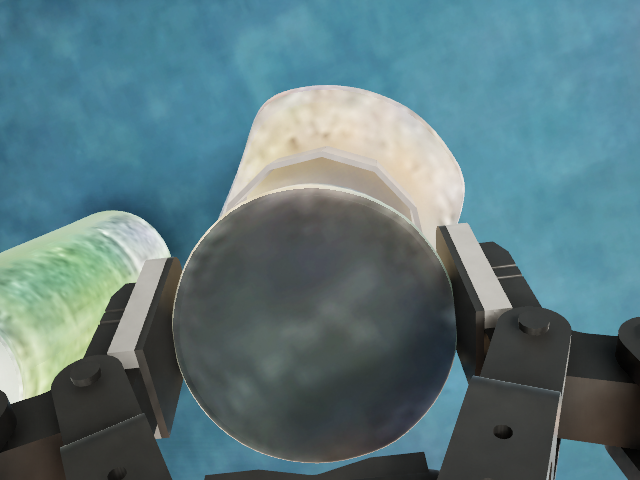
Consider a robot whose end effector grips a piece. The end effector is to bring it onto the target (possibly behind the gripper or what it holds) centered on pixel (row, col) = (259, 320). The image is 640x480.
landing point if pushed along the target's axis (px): [317, 296]
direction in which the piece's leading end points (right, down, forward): [0.00, -0.11, 0.99]
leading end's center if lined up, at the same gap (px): [318, 265]

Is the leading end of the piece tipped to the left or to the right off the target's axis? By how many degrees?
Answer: 3 degrees left
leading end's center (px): [315, 304]
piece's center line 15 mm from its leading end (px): [314, 318]

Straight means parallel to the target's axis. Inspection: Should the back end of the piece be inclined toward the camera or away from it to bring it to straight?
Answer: The back end should be inclined 6° away from the camera.

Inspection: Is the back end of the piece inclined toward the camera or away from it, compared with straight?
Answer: The back end is inclined 6° toward the camera.
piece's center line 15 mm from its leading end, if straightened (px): [309, 324]
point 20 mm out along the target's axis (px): [314, 279]
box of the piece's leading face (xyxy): [194, 183, 436, 421]

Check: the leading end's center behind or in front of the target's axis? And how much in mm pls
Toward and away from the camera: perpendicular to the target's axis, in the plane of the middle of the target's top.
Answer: 9.9 mm behind
